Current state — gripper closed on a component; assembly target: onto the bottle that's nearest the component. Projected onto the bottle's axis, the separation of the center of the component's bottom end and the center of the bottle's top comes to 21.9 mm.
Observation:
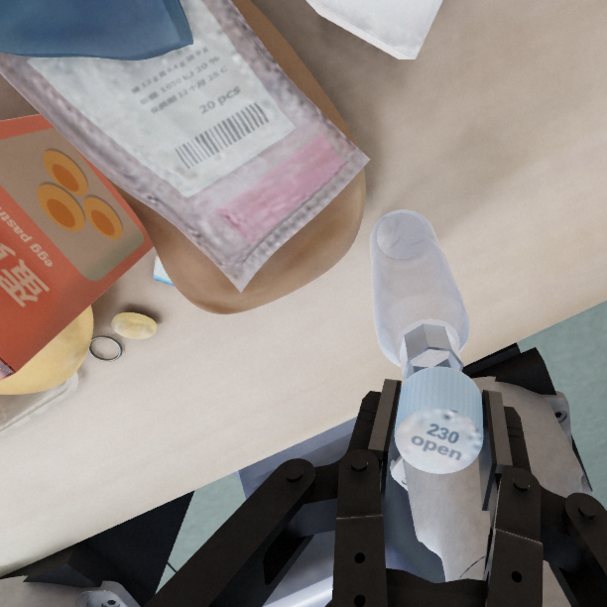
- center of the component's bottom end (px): (440, 400)
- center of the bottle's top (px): (433, 371)
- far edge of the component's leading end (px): (447, 432)
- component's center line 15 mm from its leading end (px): (439, 426)
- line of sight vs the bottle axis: 40 deg
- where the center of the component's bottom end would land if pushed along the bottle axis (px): (432, 365)
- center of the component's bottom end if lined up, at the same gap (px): (441, 406)
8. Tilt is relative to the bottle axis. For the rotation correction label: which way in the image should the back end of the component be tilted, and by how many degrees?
Right, 11°
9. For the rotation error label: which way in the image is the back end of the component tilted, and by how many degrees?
Left, 11°
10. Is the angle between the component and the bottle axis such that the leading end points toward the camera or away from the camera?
away
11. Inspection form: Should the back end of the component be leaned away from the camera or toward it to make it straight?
The back end should be leaned 5° away from the camera.
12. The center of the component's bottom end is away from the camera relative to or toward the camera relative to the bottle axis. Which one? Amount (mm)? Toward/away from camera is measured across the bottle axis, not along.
3 mm toward
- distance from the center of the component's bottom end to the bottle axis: 3 mm
